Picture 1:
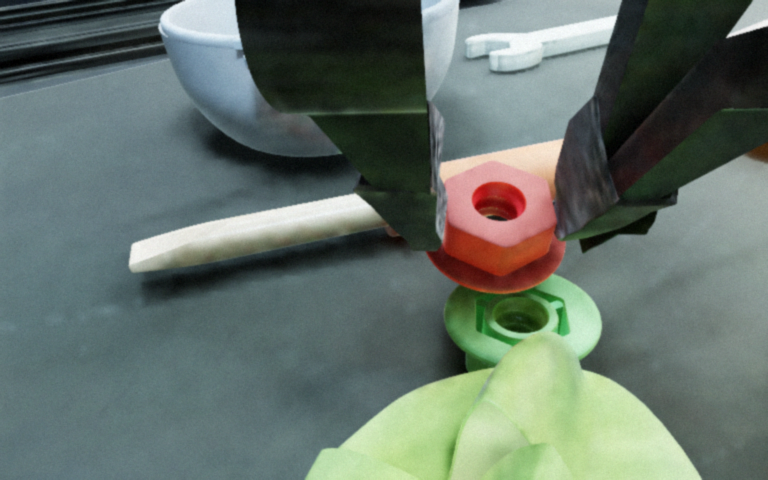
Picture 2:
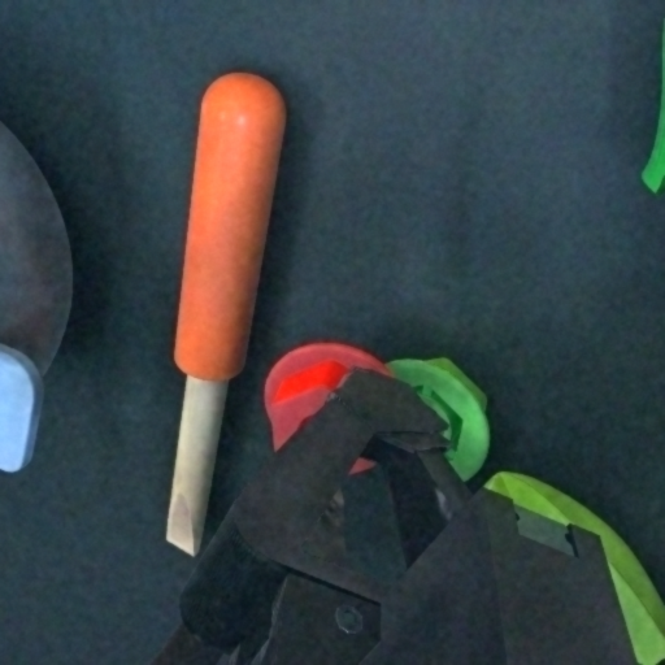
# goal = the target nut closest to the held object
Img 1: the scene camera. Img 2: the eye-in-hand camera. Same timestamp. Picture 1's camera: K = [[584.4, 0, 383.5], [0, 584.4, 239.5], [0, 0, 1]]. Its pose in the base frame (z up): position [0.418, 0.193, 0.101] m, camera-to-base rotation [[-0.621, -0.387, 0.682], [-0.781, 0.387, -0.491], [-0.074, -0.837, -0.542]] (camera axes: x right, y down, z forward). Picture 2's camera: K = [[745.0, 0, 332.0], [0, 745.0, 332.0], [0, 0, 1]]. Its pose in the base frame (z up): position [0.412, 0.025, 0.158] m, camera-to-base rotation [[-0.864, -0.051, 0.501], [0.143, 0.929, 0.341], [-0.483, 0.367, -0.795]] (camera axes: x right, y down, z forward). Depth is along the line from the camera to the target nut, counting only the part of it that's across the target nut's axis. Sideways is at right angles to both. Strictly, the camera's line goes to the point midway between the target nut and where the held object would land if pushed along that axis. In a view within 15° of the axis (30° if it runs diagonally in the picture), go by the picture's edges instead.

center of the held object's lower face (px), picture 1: (491, 237)
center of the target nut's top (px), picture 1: (520, 310)
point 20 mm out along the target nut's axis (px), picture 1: (526, 235)
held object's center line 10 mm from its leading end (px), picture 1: (497, 209)
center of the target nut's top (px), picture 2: (417, 427)
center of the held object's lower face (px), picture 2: (335, 402)
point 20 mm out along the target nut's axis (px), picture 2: (382, 470)
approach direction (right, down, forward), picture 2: [0.48, -0.37, 0.80]
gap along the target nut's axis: 7.9 mm
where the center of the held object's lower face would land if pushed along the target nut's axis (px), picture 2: (351, 388)
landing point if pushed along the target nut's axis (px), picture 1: (491, 263)

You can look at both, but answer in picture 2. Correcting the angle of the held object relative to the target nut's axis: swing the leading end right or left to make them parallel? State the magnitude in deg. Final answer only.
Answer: 17 deg right

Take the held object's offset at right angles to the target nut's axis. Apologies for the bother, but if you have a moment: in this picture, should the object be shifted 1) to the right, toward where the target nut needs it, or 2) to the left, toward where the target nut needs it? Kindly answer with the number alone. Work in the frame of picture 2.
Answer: 1

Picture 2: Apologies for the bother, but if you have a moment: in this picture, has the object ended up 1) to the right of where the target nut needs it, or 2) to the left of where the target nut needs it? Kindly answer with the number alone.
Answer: 2

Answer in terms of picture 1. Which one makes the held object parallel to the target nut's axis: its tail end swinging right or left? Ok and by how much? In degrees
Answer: 6 deg left
